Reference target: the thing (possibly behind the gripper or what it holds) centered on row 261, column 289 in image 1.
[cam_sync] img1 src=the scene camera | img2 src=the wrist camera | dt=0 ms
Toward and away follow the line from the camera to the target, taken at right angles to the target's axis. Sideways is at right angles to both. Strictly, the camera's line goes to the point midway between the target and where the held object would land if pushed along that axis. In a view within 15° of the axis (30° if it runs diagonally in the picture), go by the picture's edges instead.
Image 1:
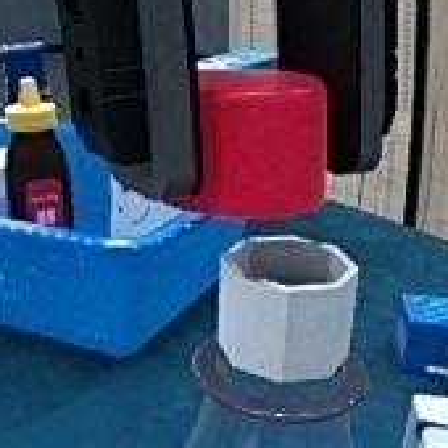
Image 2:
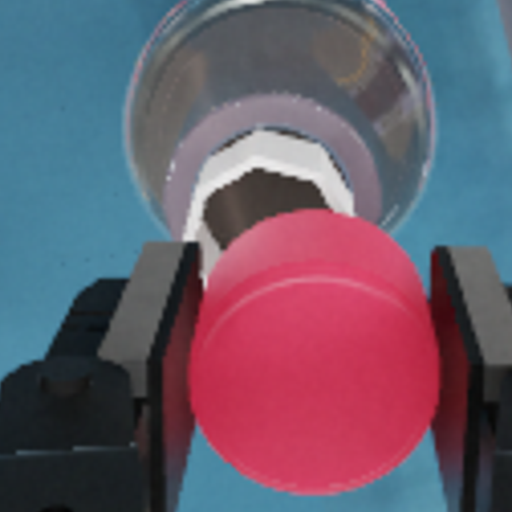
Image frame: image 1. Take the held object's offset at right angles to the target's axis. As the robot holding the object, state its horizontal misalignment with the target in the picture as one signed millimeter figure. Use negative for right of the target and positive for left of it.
+9.3 mm
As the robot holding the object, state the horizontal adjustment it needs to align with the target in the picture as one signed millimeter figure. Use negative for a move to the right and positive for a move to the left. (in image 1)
-9.3 mm
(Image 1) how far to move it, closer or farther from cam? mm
closer, 1.8 mm
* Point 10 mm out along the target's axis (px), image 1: [292, 207]
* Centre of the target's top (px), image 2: [268, 242]
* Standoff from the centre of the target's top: 11.6 mm
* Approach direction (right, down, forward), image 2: [-0.02, -0.25, 0.97]
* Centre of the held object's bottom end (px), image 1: [240, 192]
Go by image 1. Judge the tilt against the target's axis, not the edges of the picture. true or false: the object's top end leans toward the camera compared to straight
false
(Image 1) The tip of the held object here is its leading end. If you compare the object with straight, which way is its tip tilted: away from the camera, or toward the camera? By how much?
Toward the camera, 2.1 degrees
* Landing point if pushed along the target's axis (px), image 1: [238, 253]
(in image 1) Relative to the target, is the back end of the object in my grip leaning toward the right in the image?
No
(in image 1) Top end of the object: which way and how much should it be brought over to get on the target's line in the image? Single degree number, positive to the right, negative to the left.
1.6°
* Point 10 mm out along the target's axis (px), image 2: [265, 265]
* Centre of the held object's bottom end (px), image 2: [314, 318]
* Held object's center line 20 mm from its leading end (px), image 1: [236, 78]
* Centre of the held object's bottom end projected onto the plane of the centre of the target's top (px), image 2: [314, 289]
